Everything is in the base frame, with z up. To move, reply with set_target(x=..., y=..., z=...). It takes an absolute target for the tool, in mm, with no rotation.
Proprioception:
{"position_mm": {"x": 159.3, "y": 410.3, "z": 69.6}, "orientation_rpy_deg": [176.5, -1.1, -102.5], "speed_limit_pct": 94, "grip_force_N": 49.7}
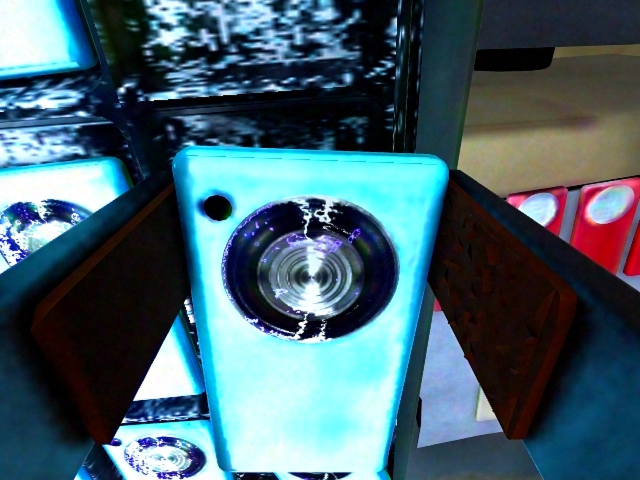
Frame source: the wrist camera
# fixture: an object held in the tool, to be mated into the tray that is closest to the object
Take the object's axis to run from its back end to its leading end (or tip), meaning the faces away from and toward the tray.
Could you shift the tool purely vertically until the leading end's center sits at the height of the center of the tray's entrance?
set_target(x=159.3, y=410.3, z=41.4)
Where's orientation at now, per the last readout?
[176.5, -1.1, -102.5]
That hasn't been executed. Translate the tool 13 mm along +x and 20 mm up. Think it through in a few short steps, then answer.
Now at {"x": 159.3, "y": 410.3, "z": 69.6}
Move by {"x": 13.0, "y": 0.0, "z": 20.0}
x: 159.3 + 13.0 = 172.3
y: 410.3 + 0.0 = 410.3
z: 69.6 + 20.0 = 89.6
Answer: set_target(x=172.3, y=410.3, z=89.6)
